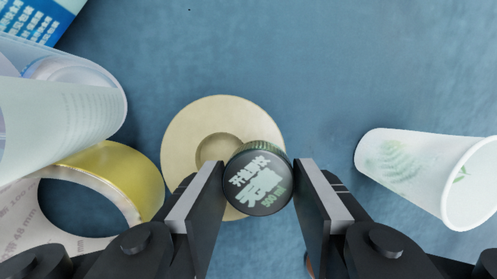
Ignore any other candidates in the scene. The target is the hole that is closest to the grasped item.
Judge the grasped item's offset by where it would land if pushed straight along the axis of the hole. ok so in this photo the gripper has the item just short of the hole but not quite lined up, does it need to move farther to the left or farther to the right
farther to the left

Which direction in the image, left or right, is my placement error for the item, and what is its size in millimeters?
Right, 22.5 mm

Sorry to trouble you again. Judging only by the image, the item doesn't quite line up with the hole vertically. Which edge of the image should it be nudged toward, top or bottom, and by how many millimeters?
Top, 2.4 mm

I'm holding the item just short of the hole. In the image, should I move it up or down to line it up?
up

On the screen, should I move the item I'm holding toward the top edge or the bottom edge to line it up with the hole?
top

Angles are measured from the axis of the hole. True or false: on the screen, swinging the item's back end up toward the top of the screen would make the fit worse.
False

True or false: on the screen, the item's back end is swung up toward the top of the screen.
False

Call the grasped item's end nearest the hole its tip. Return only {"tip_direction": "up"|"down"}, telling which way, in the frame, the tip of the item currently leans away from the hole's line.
{"tip_direction": "up"}
